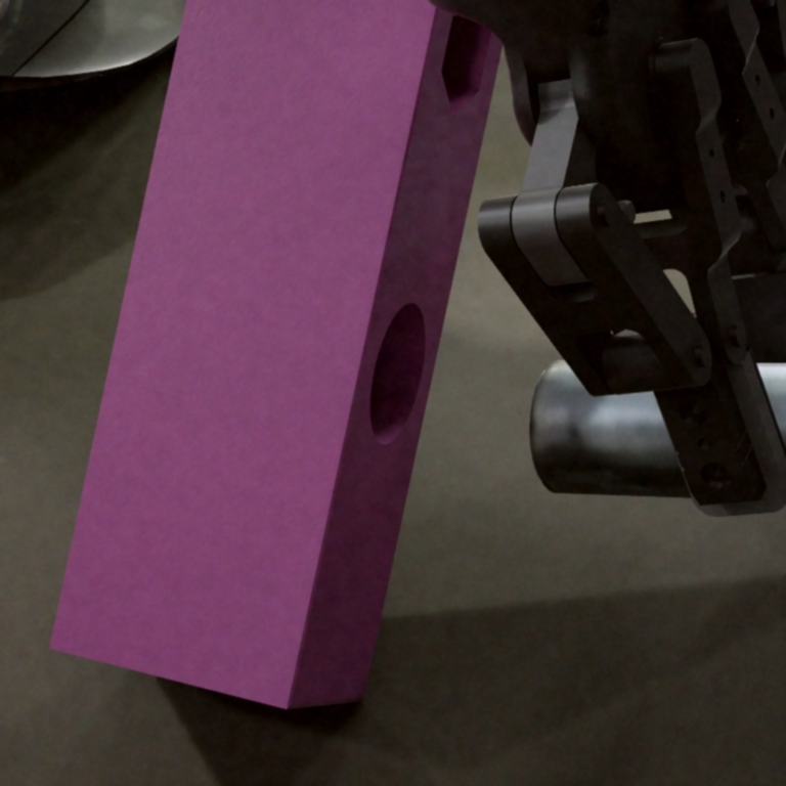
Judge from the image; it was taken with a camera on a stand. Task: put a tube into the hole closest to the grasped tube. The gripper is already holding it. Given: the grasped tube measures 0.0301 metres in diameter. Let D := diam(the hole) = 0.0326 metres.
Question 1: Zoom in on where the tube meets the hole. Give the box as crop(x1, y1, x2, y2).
crop(260, 190, 720, 650)
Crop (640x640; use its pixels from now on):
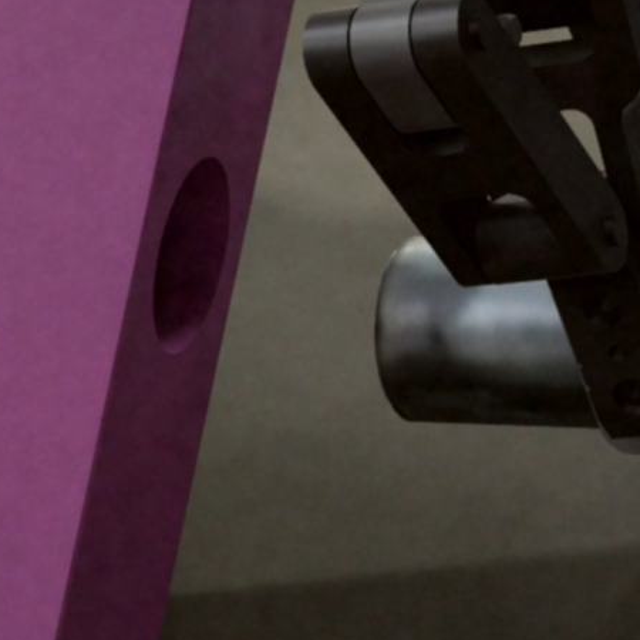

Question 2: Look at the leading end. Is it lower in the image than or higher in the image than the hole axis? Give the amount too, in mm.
4.3 mm lower

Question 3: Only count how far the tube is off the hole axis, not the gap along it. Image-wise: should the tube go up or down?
Up

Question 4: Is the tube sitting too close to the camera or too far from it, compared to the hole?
Too far

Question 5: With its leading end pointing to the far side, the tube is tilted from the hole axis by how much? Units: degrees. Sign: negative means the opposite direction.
7

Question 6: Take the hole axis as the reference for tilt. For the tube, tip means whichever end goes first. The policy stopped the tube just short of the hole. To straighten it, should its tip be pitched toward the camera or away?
Its tip should be pitched toward the camera.
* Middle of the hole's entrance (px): [192, 255]
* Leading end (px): [408, 329]
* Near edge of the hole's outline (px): [159, 248]
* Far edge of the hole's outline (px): [223, 262]
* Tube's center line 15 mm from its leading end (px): [494, 331]
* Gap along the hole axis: 34.3 mm
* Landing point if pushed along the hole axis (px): [213, 286]
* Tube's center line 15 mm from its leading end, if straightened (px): [495, 347]
